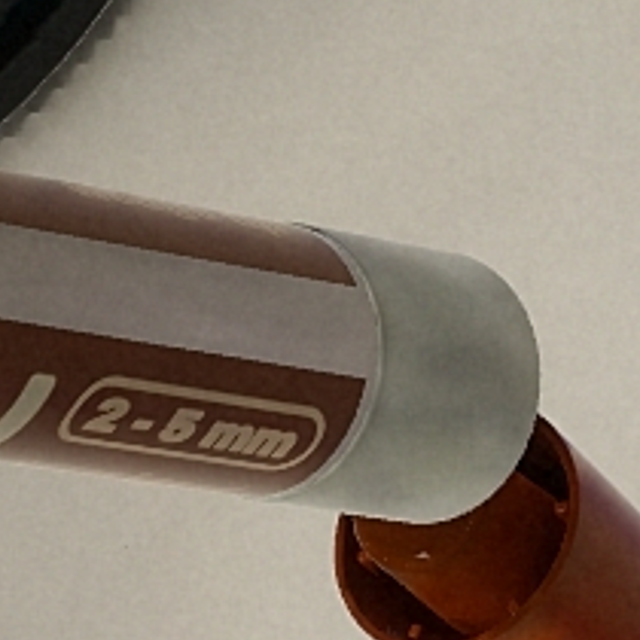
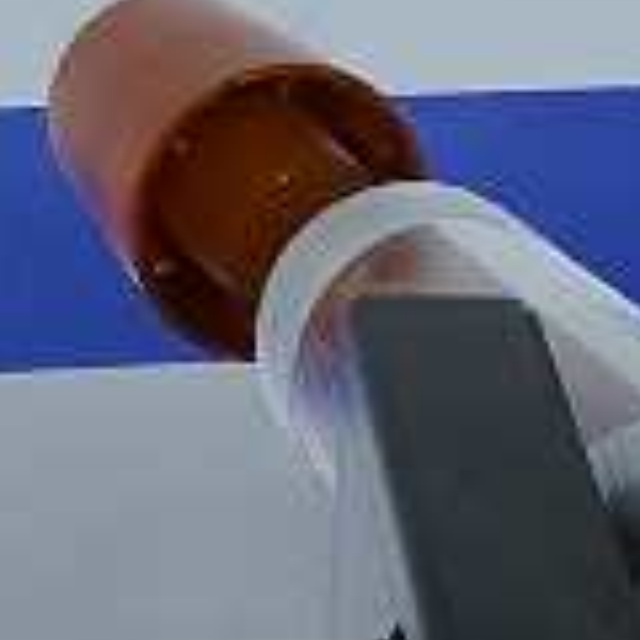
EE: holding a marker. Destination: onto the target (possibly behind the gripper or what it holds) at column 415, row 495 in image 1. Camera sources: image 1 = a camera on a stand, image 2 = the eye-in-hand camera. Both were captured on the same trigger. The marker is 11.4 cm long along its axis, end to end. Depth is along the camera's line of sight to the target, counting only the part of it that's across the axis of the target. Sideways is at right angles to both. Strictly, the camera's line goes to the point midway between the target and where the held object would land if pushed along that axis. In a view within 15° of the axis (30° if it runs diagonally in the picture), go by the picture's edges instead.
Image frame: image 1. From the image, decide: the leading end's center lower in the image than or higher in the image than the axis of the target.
Higher

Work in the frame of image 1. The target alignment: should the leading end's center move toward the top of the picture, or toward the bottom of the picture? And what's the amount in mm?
Down, 6 mm

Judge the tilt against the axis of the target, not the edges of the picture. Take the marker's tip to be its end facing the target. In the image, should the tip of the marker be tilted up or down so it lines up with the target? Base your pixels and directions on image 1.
down
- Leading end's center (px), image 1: (434, 387)
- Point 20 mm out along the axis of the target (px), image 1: (260, 378)
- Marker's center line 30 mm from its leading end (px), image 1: (128, 336)
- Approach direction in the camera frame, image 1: [0.41, 0.37, 0.83]
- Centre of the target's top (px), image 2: (312, 245)
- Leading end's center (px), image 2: (410, 336)
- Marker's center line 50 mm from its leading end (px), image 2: (566, 492)
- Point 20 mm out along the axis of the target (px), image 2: (437, 366)
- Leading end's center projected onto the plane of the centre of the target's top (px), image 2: (384, 311)
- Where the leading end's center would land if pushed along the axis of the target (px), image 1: (466, 412)

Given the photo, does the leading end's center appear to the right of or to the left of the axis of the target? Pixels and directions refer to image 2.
Right
